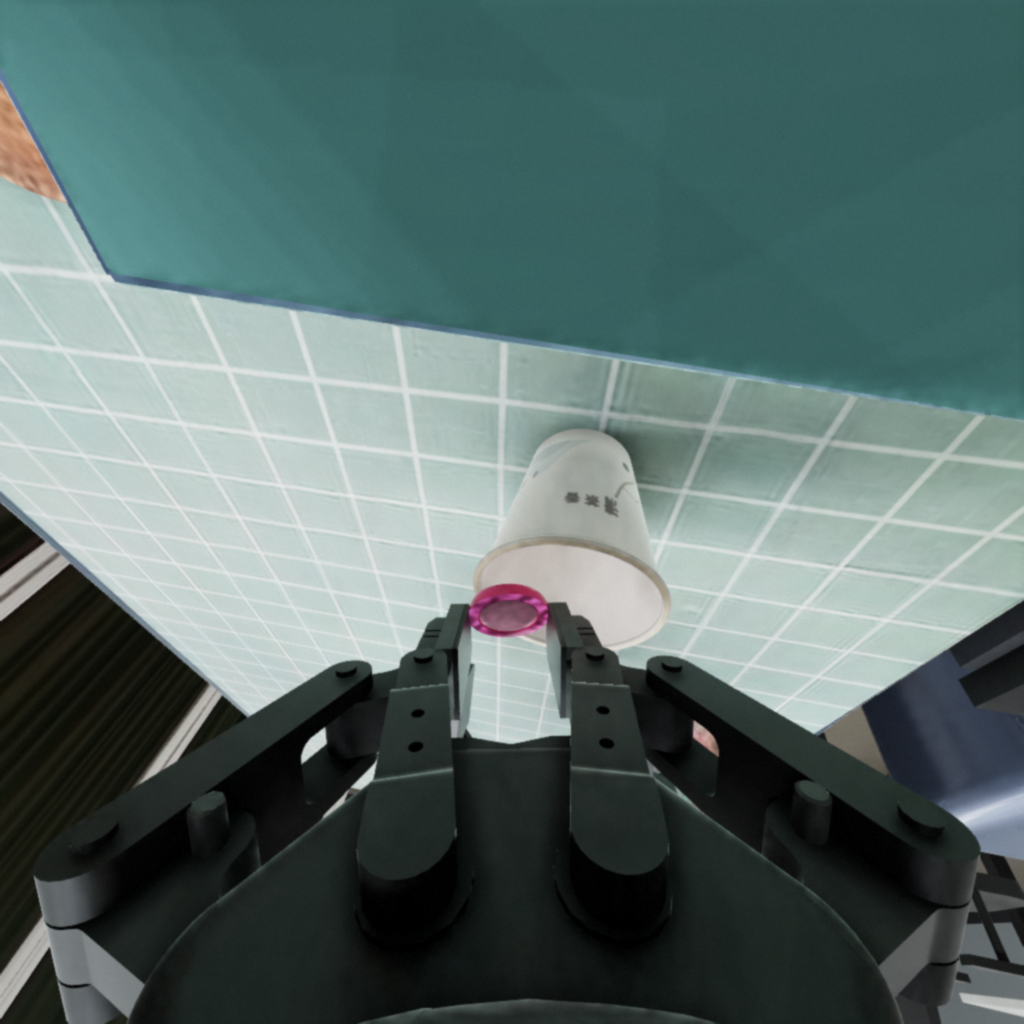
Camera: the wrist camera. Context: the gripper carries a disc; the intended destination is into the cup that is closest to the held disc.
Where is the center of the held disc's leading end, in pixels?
(508, 603)
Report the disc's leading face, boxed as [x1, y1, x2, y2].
[470, 580, 546, 623]
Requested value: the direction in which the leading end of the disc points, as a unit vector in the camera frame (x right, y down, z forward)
[-0.02, -0.70, 0.71]
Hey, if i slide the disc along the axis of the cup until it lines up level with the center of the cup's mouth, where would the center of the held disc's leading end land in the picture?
(511, 590)
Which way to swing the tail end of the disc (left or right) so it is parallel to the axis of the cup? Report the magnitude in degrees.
11° left
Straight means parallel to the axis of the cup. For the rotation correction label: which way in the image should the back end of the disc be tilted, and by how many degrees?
Left, 11°
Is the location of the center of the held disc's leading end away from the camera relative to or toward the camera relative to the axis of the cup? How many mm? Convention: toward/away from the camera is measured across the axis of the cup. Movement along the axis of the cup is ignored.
2 mm toward
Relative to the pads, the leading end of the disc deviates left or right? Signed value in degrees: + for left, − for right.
0
